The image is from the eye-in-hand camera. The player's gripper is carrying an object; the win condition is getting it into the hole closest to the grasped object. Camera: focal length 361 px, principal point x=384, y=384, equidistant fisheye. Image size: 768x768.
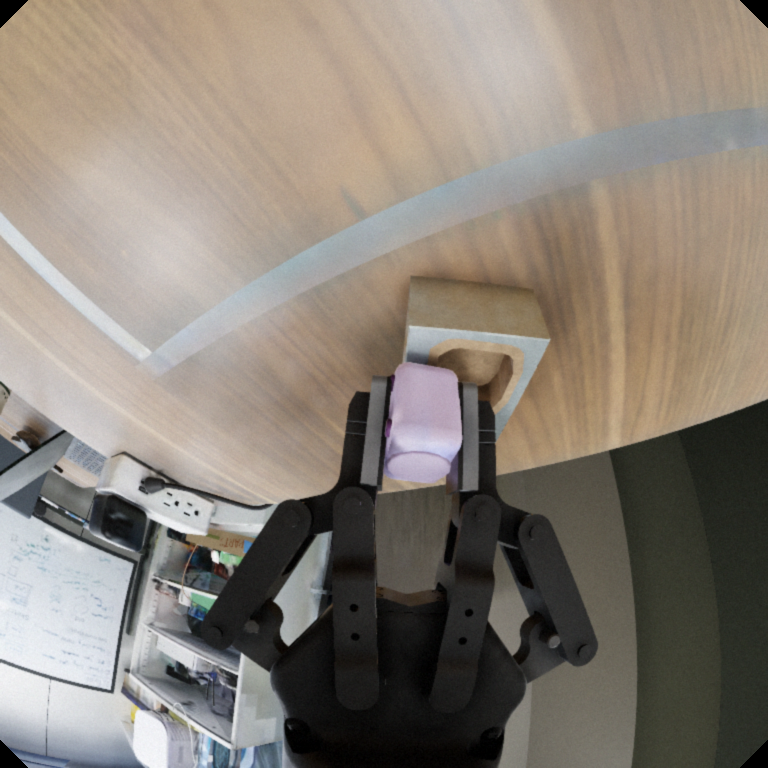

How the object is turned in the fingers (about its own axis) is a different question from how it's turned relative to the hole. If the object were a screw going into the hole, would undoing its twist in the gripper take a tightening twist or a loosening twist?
It would take a loosening twist of 6 degrees.
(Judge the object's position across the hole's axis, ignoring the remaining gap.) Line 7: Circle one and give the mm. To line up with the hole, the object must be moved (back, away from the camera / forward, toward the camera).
Back, away from the camera, 5.1 mm
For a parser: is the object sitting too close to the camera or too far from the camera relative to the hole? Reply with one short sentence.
It is too close to the camera.
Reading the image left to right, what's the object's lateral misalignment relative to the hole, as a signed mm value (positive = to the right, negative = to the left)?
-19.7 mm
